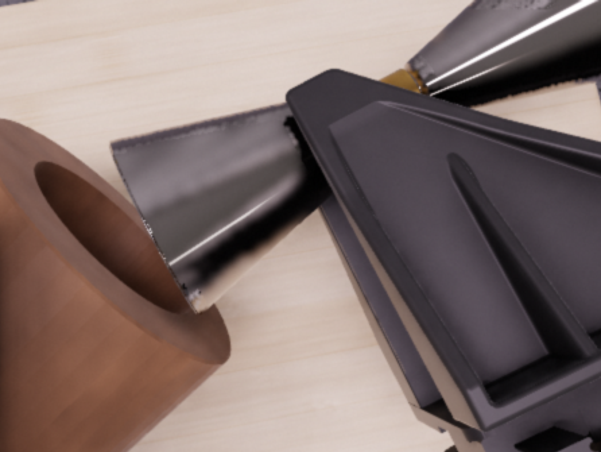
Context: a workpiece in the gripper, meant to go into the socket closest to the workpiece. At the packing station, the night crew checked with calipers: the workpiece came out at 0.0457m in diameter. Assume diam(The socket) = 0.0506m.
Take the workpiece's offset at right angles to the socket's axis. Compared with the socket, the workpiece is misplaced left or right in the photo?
Right

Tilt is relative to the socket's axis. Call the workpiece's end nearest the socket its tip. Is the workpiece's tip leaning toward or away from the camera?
It's leaning toward the camera.

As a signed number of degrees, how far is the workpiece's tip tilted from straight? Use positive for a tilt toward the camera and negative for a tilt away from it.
+8°

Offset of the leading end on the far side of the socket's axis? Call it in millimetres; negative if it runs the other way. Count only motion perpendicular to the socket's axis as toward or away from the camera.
-3.5

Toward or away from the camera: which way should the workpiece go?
Away from the camera
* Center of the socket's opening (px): (116, 236)
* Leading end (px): (154, 230)
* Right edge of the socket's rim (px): (190, 309)
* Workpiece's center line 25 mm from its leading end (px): (248, 180)
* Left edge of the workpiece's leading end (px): (108, 141)
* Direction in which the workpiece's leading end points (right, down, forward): [-0.89, 0.45, 0.08]
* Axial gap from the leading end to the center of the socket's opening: 8.6 mm
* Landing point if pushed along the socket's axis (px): (129, 255)
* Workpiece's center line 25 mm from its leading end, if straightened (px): (229, 153)
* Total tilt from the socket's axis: 19°
